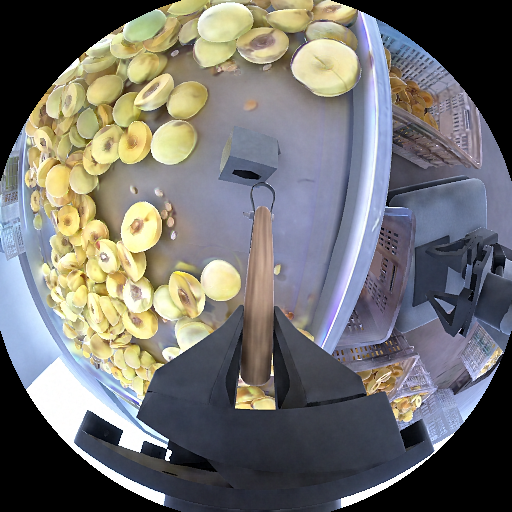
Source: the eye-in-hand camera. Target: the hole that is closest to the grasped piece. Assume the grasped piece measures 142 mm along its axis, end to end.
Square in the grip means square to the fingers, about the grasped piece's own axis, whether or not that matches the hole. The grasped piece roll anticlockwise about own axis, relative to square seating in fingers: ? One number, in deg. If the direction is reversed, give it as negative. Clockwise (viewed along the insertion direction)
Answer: -9
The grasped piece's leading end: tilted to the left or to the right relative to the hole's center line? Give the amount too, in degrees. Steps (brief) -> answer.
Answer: Leading end at (263, 183)
50 mm back along its center line: (261, 243)
If it were straight, that would be at (261, 245)
The difference has a component of 1.1 px to the left
At about 1.46 px/mm, that's 1.1 / 1.46 = 0.8 mm
Its tail end leans asin(0.8 / 50) = 1° that way, so its leading end points to the right
Final answer: right, 1 degree
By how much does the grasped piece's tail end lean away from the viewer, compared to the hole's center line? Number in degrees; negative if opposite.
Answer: -8
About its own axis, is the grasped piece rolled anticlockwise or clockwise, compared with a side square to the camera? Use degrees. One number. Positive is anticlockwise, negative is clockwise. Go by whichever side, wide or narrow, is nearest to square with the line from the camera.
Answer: -10
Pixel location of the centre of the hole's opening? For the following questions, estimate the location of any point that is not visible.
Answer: (246, 174)
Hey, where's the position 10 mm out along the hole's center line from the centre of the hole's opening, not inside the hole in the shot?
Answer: (246, 185)
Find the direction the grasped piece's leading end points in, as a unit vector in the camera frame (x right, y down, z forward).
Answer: [0.04, -0.96, 0.27]
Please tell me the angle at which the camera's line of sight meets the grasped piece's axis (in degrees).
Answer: 51 degrees
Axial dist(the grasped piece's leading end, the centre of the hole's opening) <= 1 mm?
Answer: no
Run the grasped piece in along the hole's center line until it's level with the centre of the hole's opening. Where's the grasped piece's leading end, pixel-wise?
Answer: (263, 175)
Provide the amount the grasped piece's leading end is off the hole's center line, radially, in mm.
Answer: 13.2 mm
